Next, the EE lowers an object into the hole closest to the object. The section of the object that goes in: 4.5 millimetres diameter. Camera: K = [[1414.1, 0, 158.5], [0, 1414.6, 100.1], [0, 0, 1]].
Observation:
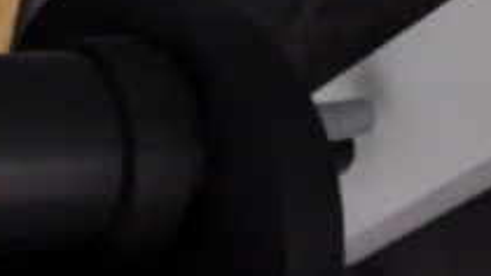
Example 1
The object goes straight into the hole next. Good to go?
Not yet. Swing the object's rear end 3 deg toward the bottom of the picture and 7 deg nearer to the camera, pivoting on its leading end. Move the object 2.8 mm toward the bottom of the picture and 7.6 mm further from the camera. Then slide it straight in.
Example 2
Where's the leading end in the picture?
(366, 115)
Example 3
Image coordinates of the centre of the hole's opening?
(331, 147)
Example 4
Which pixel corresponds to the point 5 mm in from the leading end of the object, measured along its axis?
(338, 120)
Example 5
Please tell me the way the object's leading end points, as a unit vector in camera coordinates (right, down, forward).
[0.76, -0.09, 0.64]
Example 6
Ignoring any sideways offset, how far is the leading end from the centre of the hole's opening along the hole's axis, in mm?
2.0 mm
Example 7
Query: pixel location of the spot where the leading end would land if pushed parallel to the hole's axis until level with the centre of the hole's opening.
(375, 113)
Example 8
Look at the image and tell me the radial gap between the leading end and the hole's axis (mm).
8.1
